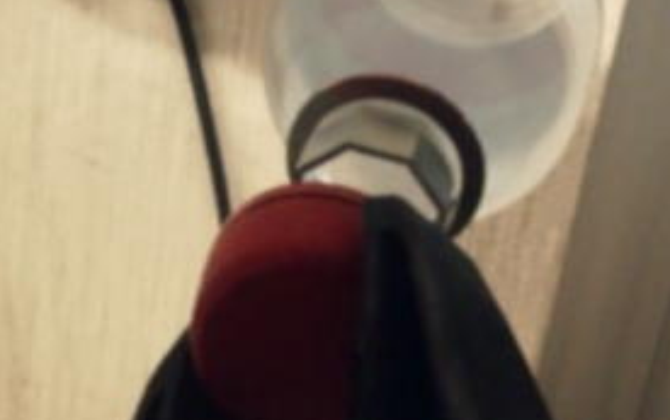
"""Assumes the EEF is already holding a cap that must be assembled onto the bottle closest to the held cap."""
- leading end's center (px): (320, 283)
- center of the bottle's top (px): (364, 216)
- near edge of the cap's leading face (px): (356, 188)
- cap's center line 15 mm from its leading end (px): (306, 350)
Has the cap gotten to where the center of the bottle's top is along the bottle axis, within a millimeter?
no
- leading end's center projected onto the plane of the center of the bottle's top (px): (356, 193)
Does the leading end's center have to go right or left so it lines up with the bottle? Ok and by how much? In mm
right, 2.4 mm
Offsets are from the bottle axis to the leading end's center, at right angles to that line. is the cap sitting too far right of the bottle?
no
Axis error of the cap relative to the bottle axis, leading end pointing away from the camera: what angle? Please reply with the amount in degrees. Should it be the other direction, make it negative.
3
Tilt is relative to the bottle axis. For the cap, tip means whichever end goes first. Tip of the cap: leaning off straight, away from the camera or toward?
Away
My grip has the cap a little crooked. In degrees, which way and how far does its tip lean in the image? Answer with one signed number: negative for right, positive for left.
6°
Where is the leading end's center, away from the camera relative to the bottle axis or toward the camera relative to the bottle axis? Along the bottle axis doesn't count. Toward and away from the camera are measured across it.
toward
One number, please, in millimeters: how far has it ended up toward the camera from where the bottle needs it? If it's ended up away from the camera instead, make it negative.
+3.4 mm
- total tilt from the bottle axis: 7 deg
